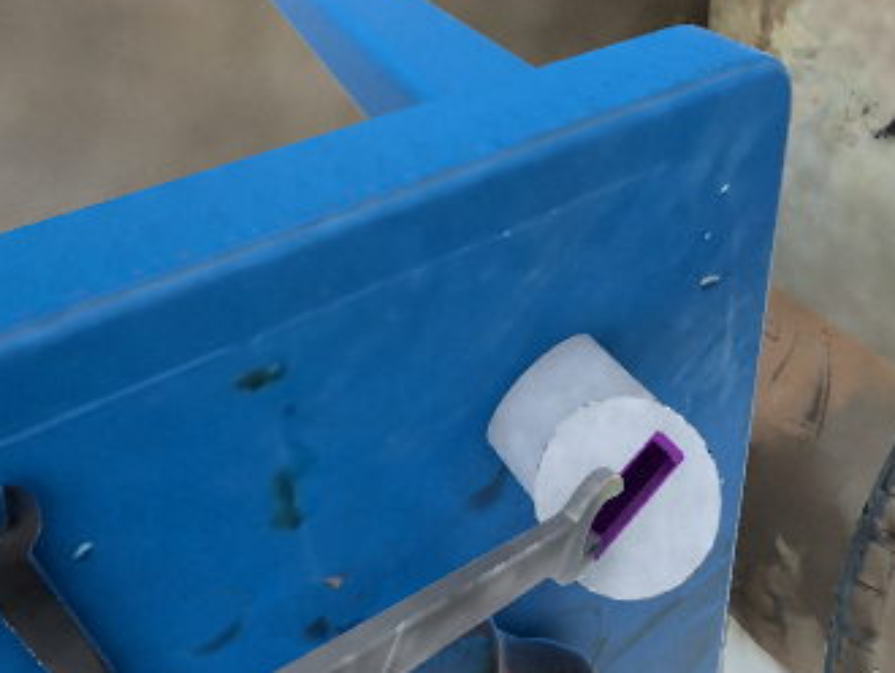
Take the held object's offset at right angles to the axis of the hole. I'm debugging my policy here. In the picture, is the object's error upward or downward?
Downward
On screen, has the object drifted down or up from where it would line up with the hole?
Down
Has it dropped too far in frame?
Yes
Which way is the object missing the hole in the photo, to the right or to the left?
It's missing it to the left.
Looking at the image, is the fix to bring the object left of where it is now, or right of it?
The fix is to bring it right.
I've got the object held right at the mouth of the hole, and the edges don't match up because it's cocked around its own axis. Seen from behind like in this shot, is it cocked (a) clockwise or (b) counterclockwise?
b
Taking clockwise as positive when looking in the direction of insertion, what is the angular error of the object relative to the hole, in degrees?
-18°
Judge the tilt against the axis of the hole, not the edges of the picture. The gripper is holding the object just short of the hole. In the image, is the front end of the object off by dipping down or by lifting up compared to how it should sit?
up
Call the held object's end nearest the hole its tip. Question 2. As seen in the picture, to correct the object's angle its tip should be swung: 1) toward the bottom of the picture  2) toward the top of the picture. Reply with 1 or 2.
1
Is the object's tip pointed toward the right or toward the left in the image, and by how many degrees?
Toward the right, 25°
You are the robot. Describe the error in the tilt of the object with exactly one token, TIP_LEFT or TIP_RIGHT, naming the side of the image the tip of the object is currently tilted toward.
TIP_RIGHT
